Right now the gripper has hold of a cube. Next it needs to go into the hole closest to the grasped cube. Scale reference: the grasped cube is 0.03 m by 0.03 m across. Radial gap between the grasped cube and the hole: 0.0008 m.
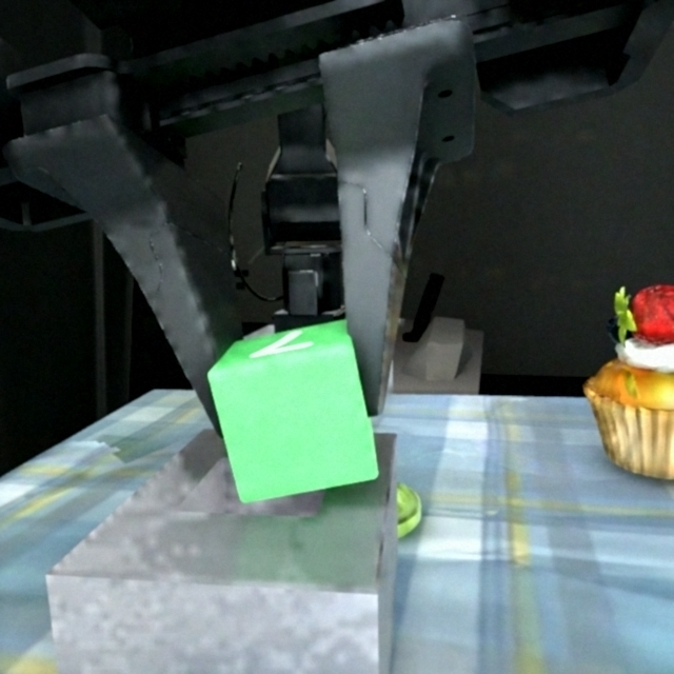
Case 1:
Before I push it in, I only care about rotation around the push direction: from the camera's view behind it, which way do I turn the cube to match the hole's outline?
Clockwise
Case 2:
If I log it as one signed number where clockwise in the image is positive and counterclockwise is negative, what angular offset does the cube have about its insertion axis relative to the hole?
-6.9°
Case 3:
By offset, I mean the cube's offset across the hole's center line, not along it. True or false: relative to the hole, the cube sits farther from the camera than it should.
False
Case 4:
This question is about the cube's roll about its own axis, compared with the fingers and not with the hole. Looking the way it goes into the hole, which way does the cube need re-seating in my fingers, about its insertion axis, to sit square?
Clockwise
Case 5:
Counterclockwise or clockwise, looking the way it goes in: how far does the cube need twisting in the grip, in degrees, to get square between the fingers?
clockwise, 8.1 degrees
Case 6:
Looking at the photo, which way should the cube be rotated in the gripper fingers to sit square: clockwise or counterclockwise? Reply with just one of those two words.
clockwise
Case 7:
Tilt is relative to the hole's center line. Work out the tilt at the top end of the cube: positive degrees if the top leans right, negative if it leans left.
-10.4°
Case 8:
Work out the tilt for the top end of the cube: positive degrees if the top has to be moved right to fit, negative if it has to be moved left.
+10.4°
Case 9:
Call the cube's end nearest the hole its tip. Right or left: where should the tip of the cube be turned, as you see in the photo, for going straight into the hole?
left
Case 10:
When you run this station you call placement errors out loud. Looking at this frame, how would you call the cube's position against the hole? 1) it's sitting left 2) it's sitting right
2
